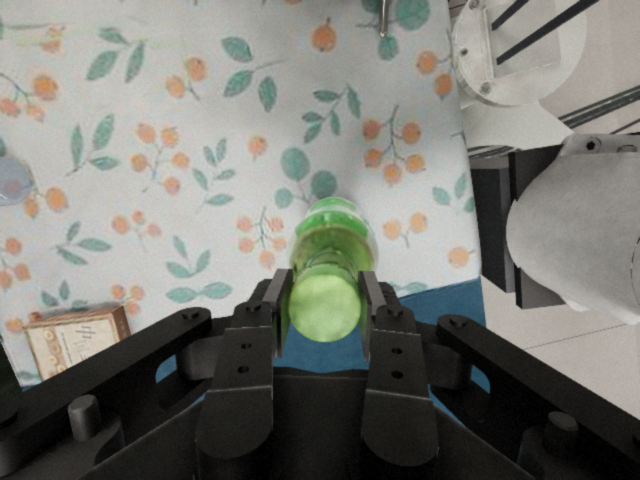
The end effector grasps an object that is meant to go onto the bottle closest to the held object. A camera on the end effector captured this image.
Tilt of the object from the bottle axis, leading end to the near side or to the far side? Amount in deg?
0°

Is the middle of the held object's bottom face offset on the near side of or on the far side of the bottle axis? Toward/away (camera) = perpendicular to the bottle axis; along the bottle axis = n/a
Near side

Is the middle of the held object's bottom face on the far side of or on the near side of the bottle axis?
Near side

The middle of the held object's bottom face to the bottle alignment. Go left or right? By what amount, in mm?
Right, 2 mm

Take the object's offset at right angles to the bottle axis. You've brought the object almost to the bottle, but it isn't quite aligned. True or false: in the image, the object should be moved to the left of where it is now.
False

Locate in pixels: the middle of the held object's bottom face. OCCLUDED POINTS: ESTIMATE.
(325, 294)

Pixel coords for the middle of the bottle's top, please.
(329, 285)

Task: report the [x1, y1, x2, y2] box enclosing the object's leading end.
[291, 262, 359, 325]

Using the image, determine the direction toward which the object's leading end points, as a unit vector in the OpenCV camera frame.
[0.04, -0.20, 0.98]

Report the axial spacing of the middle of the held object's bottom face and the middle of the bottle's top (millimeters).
19 mm

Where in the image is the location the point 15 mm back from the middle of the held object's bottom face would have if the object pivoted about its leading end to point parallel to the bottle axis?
(324, 307)

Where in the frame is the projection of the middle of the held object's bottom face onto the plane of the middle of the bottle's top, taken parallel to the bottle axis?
(326, 280)
